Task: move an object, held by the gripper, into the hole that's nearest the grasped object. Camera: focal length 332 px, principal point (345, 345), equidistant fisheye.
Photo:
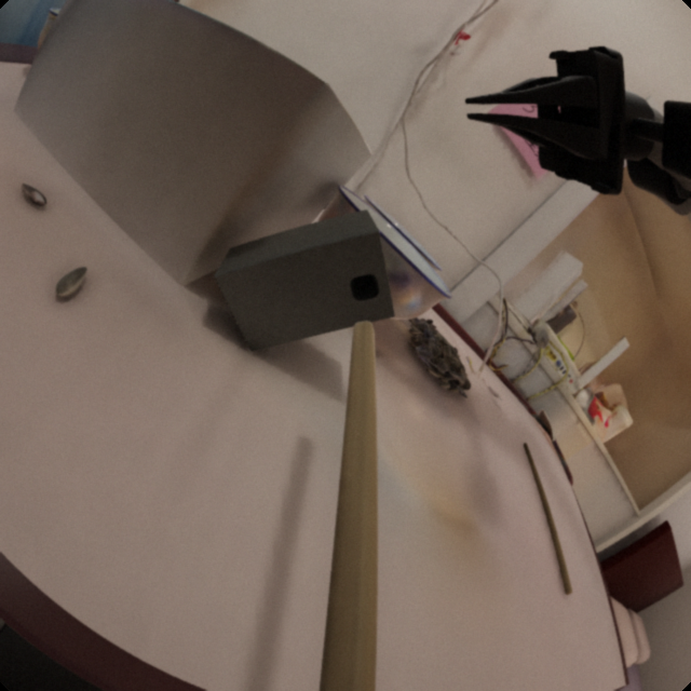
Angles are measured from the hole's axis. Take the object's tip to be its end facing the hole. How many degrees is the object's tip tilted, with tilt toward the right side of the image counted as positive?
6°
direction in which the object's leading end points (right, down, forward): [0.06, -0.50, 0.86]
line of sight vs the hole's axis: 29 deg
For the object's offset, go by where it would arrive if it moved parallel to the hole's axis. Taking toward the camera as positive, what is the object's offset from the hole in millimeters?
2.6 mm
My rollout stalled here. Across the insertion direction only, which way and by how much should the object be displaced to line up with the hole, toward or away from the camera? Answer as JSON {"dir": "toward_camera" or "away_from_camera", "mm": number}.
{"dir": "away_from_camera", "mm": 2.6}
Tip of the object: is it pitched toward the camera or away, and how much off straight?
Away, 10°
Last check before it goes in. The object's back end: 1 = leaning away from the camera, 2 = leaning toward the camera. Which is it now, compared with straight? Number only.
2
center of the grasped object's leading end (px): (364, 328)
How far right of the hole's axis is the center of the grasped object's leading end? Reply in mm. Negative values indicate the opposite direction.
-4.1
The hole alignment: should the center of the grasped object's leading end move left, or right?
right
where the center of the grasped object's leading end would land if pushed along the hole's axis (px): (354, 285)
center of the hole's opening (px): (364, 287)
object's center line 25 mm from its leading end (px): (362, 369)
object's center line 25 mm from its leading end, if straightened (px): (375, 379)
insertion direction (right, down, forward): [-0.08, -0.62, 0.78]
